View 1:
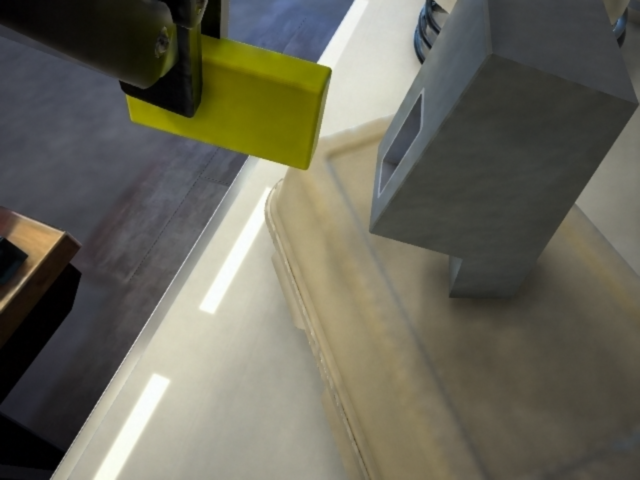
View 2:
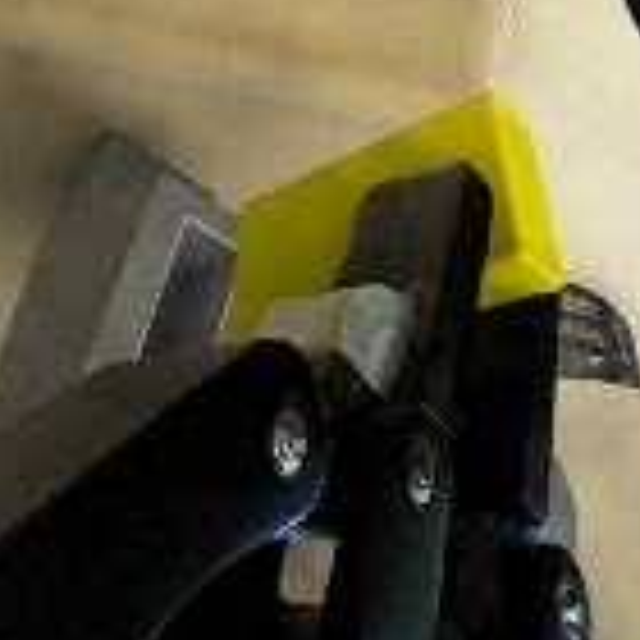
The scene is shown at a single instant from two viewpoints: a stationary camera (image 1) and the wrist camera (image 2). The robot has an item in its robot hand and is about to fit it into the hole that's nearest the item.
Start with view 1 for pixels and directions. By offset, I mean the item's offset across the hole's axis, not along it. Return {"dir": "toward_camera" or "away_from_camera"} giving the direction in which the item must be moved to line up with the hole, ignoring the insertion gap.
{"dir": "away_from_camera"}
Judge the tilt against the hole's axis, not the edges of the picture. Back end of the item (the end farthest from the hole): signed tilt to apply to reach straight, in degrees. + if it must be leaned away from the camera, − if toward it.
-9°
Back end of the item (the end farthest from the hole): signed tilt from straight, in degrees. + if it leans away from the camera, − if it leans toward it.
9°
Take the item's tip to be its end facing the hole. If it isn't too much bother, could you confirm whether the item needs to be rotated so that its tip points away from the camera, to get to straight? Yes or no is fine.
Yes
